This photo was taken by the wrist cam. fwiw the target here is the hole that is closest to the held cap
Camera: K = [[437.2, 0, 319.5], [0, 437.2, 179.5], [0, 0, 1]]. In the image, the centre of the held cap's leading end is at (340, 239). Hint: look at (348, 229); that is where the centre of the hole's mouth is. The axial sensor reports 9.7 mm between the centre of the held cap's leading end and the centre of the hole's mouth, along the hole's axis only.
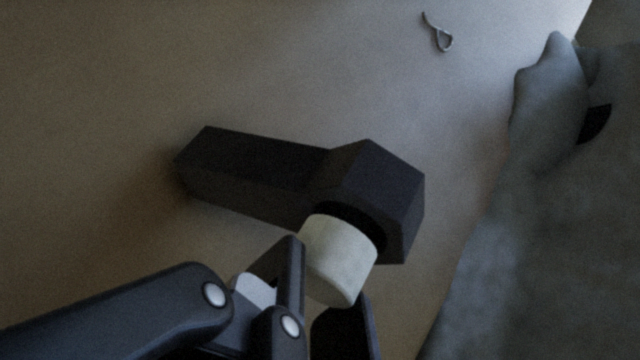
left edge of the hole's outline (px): (311, 209)
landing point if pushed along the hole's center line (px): (352, 217)
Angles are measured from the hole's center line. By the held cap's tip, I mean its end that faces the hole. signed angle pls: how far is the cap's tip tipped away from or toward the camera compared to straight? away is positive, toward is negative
-5°
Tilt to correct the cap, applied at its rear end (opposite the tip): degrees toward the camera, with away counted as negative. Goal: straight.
5°
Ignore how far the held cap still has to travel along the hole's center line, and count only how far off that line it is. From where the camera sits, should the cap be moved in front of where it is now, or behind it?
behind
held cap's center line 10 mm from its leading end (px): (326, 264)
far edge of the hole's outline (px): (338, 247)
